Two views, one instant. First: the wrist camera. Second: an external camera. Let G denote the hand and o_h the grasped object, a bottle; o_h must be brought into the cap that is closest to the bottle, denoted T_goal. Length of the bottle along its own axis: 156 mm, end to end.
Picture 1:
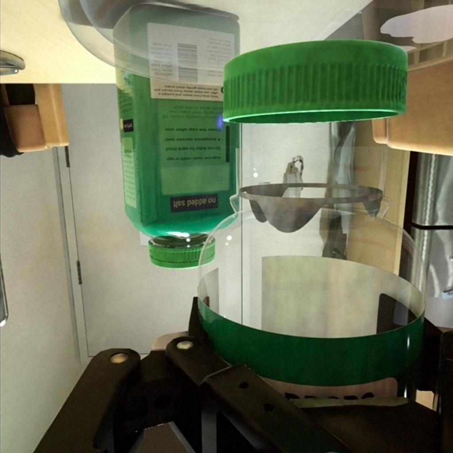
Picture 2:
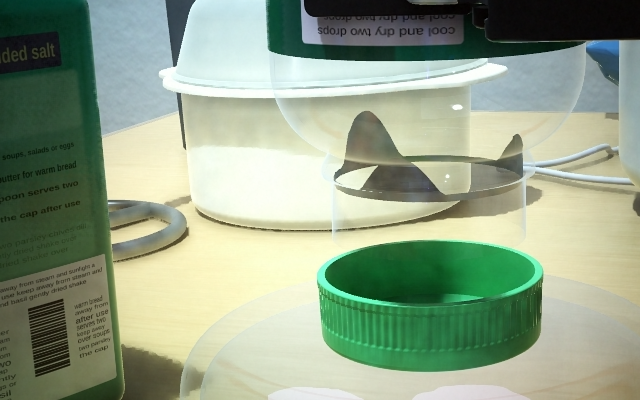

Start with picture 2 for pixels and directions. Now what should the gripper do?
It's lined up and straight, so slide it straight in.
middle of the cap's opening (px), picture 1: (309, 116)
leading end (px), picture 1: (308, 147)
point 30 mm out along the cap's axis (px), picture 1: (306, 203)
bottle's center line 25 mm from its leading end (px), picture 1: (306, 218)
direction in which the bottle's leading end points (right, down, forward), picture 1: [-0.02, -0.98, -0.20]
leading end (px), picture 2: (428, 234)
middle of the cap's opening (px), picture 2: (428, 271)
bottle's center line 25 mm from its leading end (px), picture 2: (426, 140)
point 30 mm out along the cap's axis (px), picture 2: (425, 160)
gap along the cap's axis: 10.1 mm
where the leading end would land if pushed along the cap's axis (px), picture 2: (429, 271)
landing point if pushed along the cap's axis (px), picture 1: (309, 116)
